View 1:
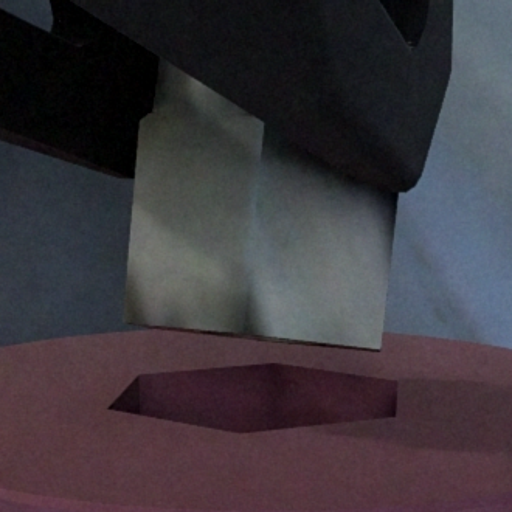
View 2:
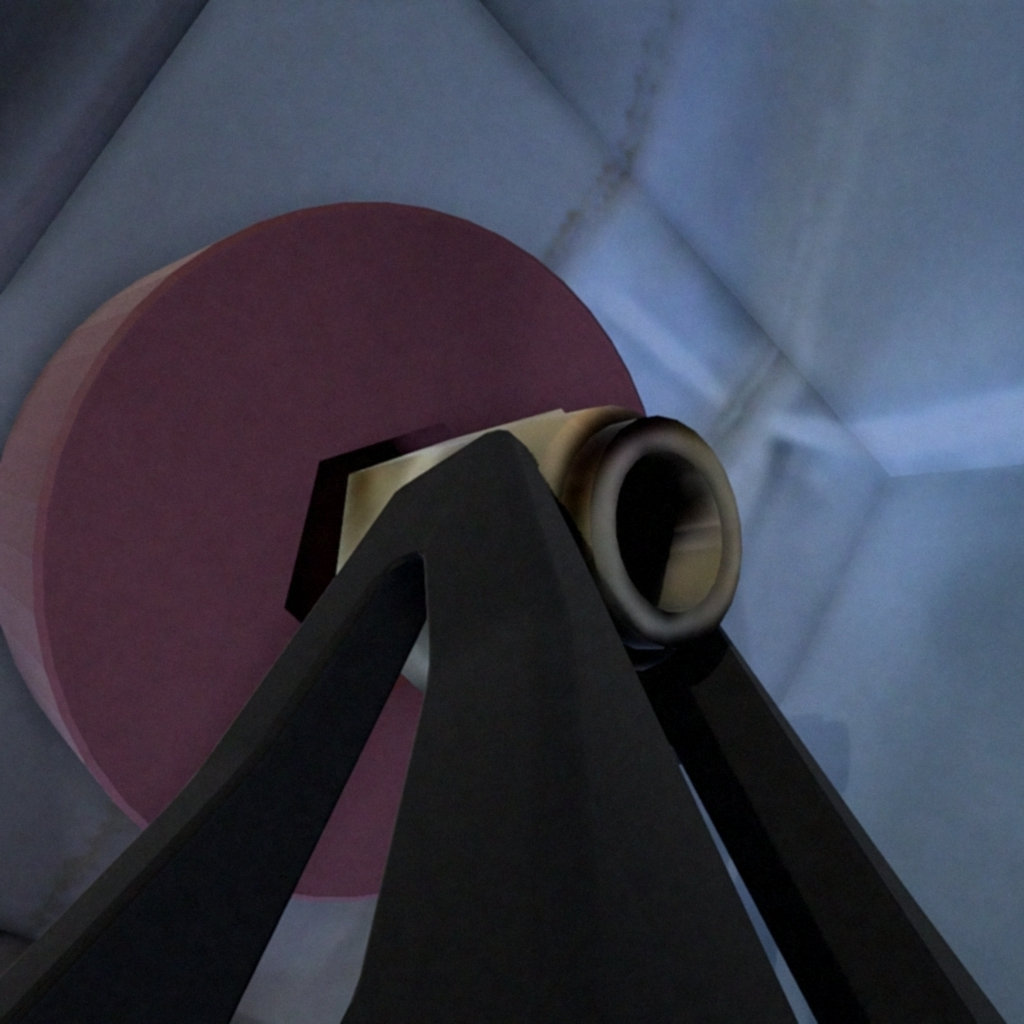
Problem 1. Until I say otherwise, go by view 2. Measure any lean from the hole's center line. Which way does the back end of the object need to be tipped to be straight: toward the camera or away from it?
The back end needs to be tipped toward the camera.

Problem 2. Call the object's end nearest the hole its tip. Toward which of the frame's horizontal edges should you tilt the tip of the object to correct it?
Toward the top edge

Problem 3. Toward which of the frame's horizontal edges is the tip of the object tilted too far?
Toward the bottom edge

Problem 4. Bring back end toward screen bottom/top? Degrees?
Toward screen bottom, 12°
